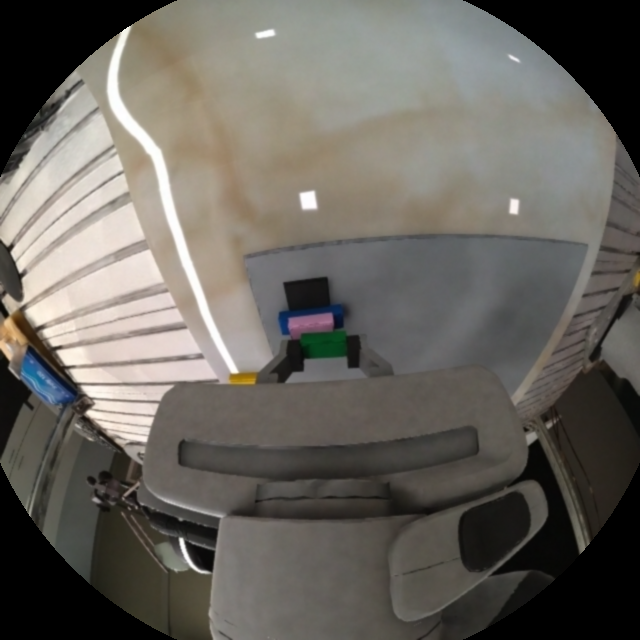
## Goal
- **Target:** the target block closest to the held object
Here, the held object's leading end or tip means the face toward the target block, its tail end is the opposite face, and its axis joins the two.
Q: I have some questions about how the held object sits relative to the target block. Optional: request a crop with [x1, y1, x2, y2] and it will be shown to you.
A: [280, 290, 390, 400]
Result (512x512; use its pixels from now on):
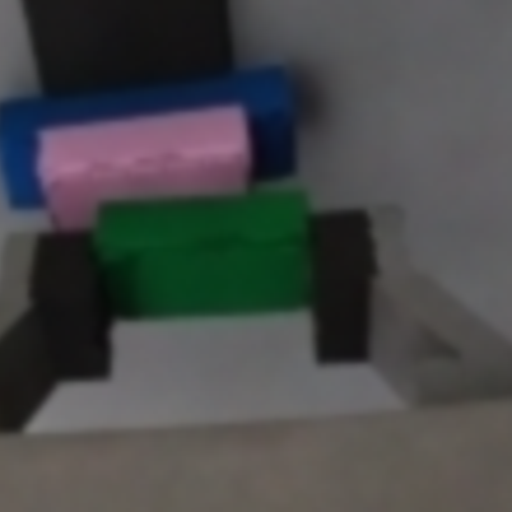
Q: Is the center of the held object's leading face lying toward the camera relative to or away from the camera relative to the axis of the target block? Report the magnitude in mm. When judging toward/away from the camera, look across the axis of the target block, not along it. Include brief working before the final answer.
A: Leading end at (205, 234), target block at (150, 204)
Gap along the axis ≈ 1.4 mm
Pushed straight on, it lands at (204, 228)
Its miss has a component of 28.6 px away from the camera
Scale that way ≈ 4.78 px/mm
Offset = 28.6 / 4.78 = 6.0 mm
=> away, 6.0 mm
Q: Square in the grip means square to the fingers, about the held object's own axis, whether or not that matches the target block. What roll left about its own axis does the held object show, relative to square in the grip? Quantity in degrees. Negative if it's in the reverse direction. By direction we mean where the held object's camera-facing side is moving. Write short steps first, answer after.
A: Across its leading end, its midline runs from (103, 239) to (307, 228)
Square in the fingers, that would run from (104, 241) to (307, 226)
So it's rolled about 2° right
=> -2
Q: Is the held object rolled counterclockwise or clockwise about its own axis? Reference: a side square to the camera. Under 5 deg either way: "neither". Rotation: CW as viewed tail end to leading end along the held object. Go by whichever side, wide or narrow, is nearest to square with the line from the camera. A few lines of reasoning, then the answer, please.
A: Across its leading end, its midline runs from (103, 239) to (307, 228)
Square to the camera, that would run from (103, 235) to (307, 232)
So it's rolled about 3° counterclockwise
=> neither
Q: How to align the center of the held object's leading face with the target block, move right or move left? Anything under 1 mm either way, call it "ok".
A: left
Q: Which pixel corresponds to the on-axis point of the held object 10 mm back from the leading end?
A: (206, 279)
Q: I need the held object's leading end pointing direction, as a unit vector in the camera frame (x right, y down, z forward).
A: [0.00, -0.61, 0.80]
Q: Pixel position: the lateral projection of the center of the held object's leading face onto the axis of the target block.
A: (150, 210)
